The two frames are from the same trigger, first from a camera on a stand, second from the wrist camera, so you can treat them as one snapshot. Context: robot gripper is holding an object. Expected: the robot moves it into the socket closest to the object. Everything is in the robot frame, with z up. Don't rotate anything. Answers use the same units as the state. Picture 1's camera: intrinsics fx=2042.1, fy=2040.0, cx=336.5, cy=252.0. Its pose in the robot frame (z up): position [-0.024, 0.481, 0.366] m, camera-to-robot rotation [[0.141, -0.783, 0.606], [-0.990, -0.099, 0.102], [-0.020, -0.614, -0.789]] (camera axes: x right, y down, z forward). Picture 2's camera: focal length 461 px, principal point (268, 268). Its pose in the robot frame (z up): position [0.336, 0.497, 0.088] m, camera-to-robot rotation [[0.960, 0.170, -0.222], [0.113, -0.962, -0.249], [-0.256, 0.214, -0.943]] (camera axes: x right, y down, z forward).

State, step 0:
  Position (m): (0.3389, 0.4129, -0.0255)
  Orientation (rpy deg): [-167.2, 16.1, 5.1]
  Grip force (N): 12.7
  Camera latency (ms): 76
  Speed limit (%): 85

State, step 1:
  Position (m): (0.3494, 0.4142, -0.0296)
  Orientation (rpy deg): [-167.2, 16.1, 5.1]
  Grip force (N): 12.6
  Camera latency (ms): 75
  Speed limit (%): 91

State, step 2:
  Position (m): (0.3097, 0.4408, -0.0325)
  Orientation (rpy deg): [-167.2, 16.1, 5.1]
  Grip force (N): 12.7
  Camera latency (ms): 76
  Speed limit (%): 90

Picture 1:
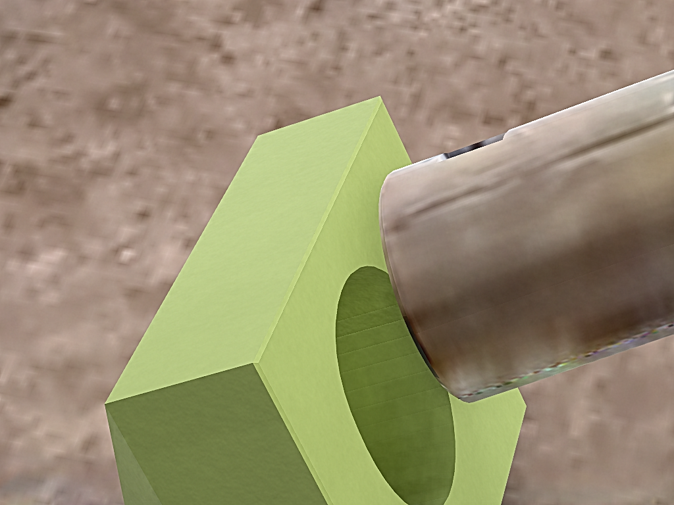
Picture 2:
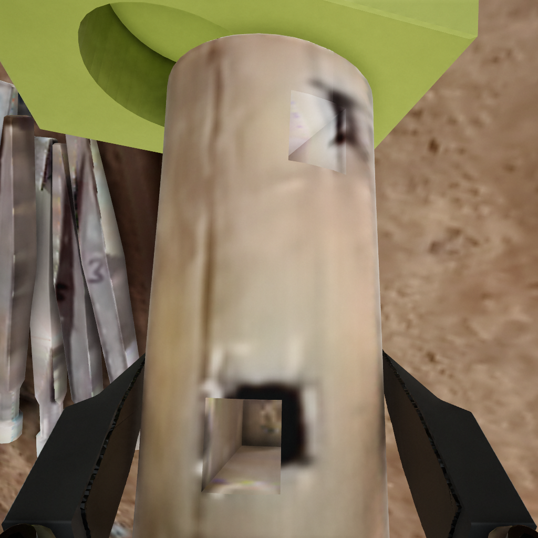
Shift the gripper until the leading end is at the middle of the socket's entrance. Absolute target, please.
(0.2786, 0.4443, -0.0338)

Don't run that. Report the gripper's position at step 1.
(0.3494, 0.4142, -0.0296)

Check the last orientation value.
[-167.2, 16.1, 5.1]
